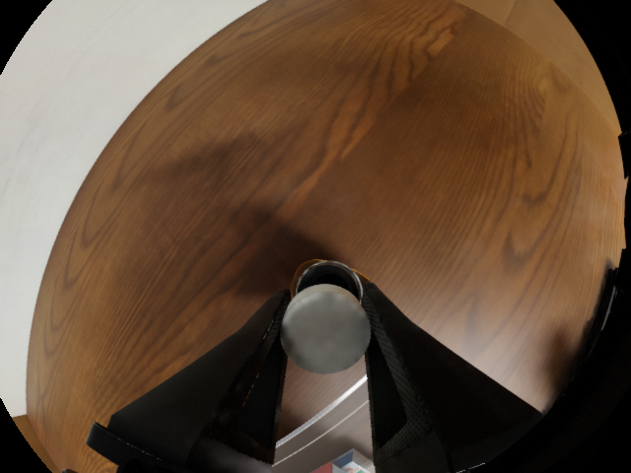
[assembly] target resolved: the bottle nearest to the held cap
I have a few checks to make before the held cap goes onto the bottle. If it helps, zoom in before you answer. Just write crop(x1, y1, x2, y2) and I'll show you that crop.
crop(240, 200, 410, 370)
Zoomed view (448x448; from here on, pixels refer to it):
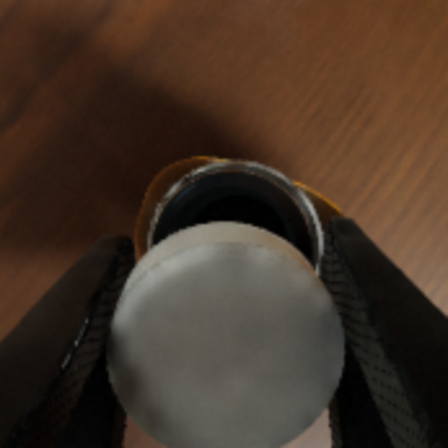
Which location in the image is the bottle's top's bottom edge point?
(230, 333)
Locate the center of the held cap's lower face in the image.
(223, 326)
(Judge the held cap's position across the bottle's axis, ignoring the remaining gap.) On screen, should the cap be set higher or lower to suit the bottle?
higher
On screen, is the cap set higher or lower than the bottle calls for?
lower
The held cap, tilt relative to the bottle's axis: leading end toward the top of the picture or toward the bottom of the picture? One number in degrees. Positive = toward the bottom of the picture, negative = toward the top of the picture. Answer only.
-9
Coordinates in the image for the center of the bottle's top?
(230, 251)
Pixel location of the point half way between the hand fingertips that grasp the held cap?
(227, 258)
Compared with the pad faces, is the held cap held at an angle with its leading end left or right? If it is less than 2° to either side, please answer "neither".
neither
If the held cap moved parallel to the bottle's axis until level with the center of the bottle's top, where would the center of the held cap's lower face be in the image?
(225, 321)
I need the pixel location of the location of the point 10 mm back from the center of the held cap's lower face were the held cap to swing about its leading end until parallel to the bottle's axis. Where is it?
(218, 338)
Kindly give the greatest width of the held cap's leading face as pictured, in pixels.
212 px
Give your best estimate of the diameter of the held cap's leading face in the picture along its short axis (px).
197 px
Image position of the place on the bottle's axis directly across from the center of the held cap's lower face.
(228, 253)
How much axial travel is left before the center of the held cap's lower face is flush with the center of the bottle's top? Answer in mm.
Can't tell exactly when looking along the axis: probably 0 to 10 mm. A look from the side would settle it.
